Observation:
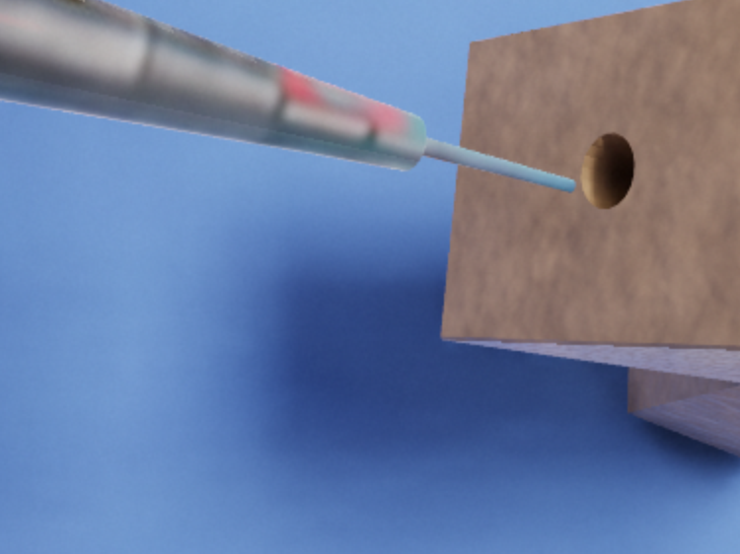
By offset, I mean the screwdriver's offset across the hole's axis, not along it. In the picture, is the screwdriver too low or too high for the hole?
It's too low in the picture.
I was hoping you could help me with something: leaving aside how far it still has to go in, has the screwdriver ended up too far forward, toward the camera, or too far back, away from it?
back
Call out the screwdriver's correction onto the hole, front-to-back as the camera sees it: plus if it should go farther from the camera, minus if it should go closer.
-1.8 mm
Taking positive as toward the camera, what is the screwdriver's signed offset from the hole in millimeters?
-1.8 mm
